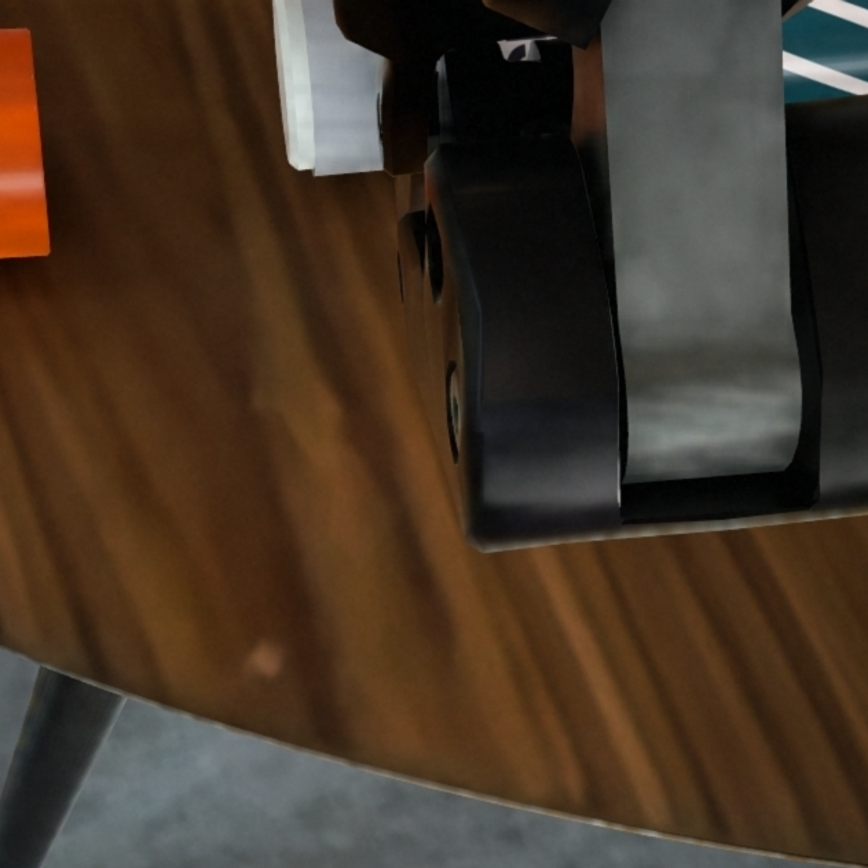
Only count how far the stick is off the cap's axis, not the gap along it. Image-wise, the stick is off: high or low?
High
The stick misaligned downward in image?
No
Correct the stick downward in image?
Yes
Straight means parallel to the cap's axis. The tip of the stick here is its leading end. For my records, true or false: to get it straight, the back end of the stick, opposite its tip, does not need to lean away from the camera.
False
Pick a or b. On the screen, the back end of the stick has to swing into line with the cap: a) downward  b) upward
a
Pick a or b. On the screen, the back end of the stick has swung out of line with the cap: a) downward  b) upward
b
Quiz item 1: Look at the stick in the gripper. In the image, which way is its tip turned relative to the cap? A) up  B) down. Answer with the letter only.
B
